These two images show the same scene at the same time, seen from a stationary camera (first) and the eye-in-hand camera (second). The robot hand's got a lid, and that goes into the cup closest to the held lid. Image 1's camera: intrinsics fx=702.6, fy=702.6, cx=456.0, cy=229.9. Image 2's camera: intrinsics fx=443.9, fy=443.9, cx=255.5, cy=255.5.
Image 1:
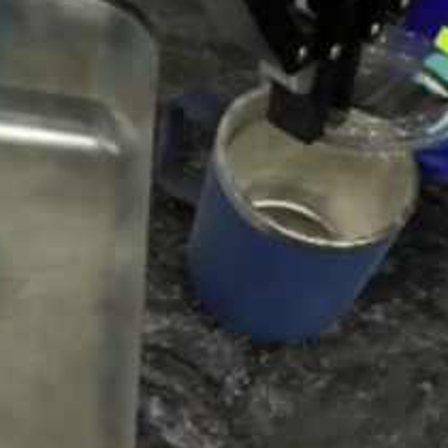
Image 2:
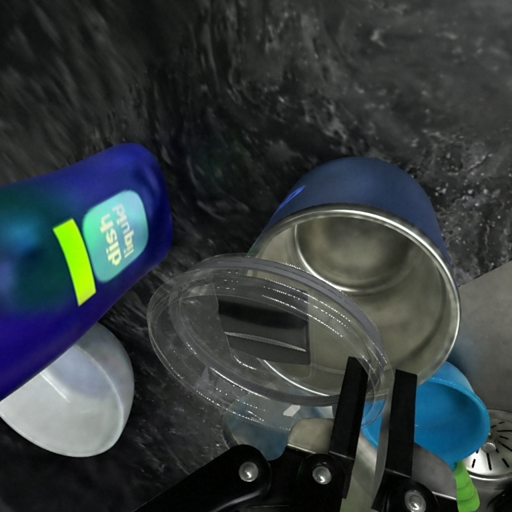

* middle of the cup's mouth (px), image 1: (324, 157)
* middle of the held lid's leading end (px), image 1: (366, 104)
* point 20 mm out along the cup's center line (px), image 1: (337, 127)
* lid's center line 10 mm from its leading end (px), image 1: (368, 84)
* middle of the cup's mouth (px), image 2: (340, 315)
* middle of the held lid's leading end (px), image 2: (274, 331)
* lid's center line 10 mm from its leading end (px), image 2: (265, 353)
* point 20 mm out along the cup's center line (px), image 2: (335, 344)
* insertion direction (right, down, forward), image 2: [0.25, -0.40, 0.88]
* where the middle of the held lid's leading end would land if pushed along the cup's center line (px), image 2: (283, 307)
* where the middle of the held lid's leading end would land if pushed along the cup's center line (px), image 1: (353, 130)

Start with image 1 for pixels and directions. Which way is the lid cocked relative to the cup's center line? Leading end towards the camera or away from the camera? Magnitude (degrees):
11° towards

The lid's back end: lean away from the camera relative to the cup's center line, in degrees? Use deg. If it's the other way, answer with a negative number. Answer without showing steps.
11

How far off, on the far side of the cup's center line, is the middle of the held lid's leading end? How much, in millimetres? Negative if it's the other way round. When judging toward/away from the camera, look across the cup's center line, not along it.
22.1

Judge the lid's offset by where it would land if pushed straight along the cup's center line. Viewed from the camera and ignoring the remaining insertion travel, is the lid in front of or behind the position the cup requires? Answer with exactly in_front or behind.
behind

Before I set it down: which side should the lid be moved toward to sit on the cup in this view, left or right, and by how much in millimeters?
Left, 6.7 millimeters

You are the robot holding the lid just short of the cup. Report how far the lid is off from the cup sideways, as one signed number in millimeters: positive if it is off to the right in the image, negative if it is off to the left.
+6.7 mm
